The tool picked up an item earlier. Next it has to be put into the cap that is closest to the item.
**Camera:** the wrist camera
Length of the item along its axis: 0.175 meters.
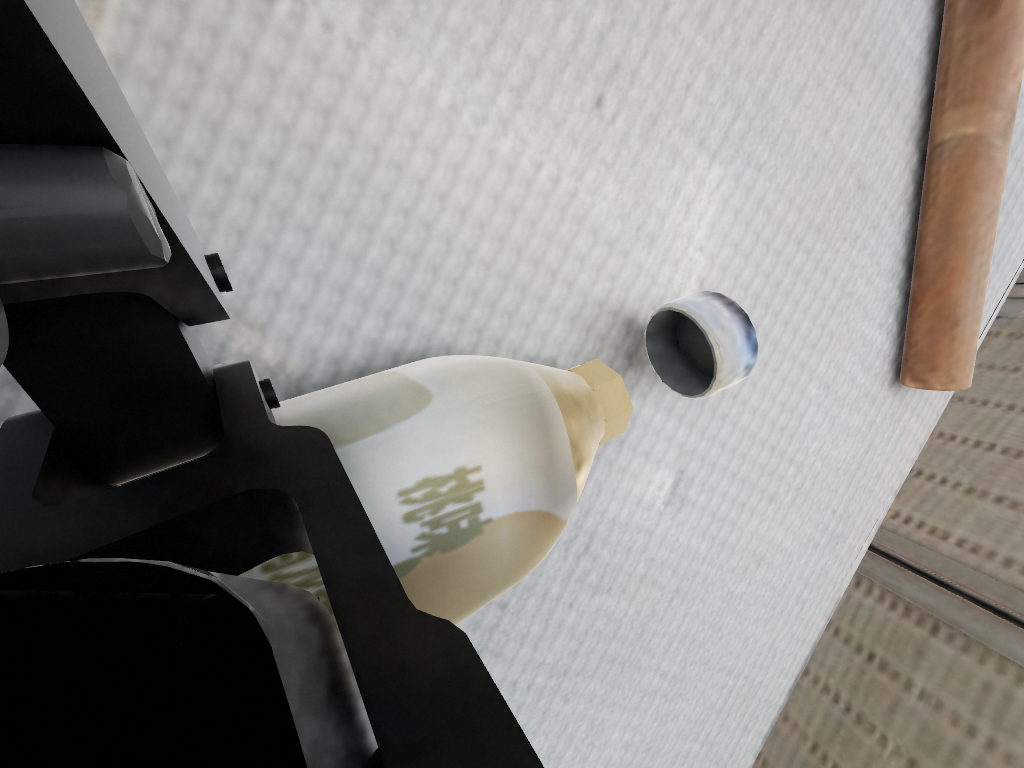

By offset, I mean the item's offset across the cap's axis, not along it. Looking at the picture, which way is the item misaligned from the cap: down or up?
Down
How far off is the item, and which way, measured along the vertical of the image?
4 mm toward the bottom
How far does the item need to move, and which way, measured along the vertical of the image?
4 mm toward the top
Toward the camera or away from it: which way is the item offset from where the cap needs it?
Away
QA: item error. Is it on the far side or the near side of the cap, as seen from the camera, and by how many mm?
Far side, 15 mm
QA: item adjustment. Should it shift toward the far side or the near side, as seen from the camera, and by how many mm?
Near side, 15 mm
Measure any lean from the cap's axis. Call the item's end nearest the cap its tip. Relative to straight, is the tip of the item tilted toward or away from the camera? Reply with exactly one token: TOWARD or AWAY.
AWAY
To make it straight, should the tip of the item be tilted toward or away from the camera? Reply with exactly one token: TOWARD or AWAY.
TOWARD
